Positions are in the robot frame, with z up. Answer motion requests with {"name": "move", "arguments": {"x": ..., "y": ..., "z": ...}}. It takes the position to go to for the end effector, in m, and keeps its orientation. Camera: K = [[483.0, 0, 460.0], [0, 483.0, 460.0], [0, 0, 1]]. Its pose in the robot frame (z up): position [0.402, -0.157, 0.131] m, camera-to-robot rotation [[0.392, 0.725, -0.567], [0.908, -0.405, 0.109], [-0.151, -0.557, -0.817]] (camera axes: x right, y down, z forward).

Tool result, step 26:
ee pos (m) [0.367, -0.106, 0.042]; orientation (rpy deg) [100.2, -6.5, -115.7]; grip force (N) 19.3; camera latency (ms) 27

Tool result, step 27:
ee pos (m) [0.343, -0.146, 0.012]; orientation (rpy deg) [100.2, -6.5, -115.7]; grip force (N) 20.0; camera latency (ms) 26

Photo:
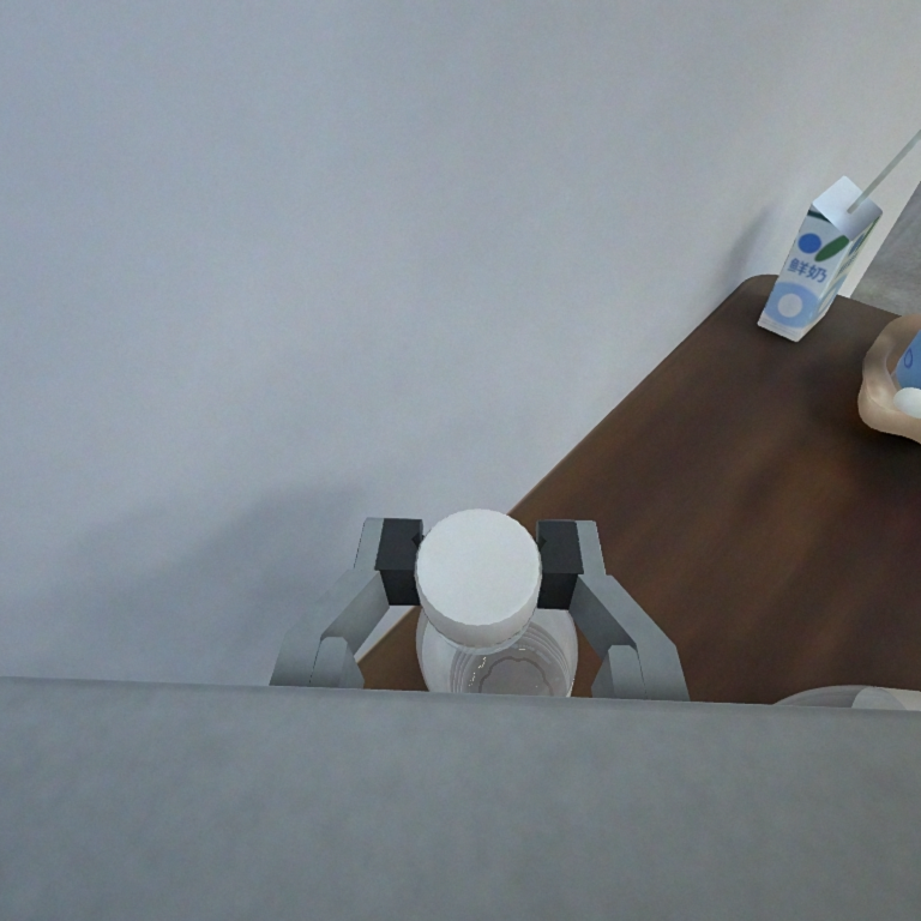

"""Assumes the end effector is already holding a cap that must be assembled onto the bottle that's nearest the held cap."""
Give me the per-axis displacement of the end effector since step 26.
[-0.024, -0.040, -0.030]

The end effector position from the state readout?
[0.343, -0.146, 0.012]

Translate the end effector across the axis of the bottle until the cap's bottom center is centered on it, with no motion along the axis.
{"name": "move", "arguments": {"x": 0.338, "y": -0.146, "z": 0.012}}
